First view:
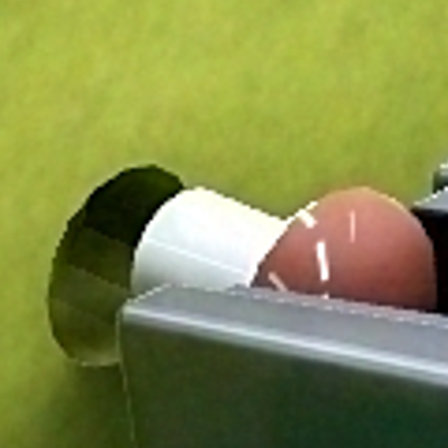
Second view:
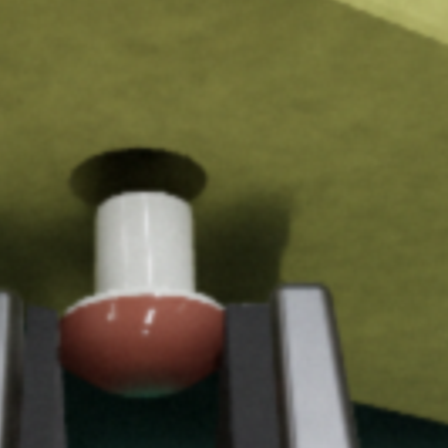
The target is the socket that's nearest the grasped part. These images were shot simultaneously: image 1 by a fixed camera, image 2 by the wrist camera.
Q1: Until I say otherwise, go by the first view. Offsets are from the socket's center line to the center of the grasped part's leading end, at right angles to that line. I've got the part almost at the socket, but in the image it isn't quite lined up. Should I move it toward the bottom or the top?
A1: bottom

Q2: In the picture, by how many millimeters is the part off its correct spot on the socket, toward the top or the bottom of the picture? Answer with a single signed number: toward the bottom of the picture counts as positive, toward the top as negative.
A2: -1.5 mm
